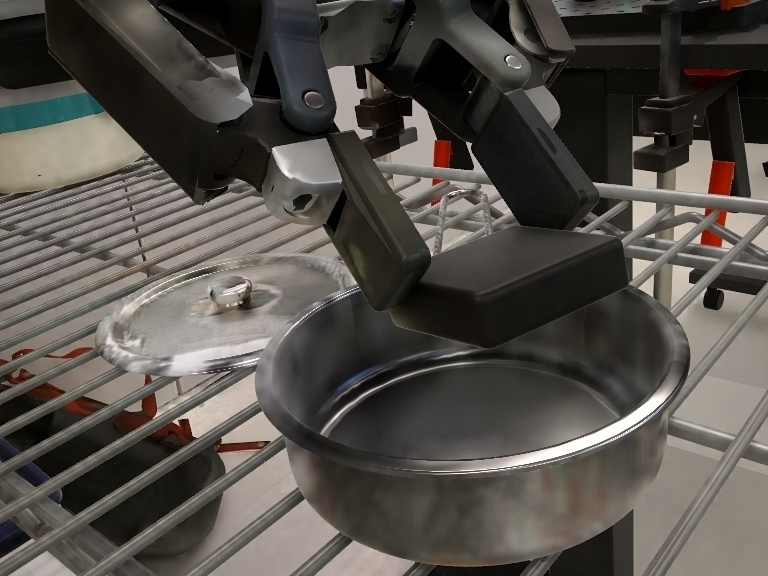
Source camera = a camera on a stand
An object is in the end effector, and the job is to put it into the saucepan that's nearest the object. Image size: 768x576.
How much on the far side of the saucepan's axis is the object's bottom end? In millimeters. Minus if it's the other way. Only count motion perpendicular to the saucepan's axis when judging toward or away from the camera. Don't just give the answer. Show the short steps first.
Leading end at [511, 309], saucepan at [463, 339]
Gap along the axis ≈ 4.1 mm
Pushed straight in, it lands at [512, 324]
Its miss has a component of 11.5 px further from the camera
Scale that way ≈ 1.97 px/mm
Offset = 11.5 / 1.97 = 5.8 mm
So: 5.8
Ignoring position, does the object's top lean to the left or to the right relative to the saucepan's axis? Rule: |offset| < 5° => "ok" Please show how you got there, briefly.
Leading end at [511, 309]
10 mm back along its center line: [507, 269]
If it were straight, that would be at [508, 271]
The difference has a component of 1.6 px to the left
At about 4.33 px/mm, that's 1.6 / 4.33 = 0.4 mm
Its top leans asin(0.4 / 10) = 2° that way, so its leading end points to the right
So: ok
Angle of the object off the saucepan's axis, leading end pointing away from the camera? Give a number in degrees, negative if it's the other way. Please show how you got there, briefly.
If it were straight, the object would be seen about 64° from end-on
It's seen about 70° from end-on
Its top leans 70 - 64 = 6° further from the camera, so its leading end points nearer to the camera
So: -6
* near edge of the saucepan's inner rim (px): [465, 458]
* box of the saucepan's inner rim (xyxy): [274, 263, 668, 458]
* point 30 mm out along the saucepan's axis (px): [452, 219]
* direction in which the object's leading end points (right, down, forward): [0.15, 0.94, 0.30]
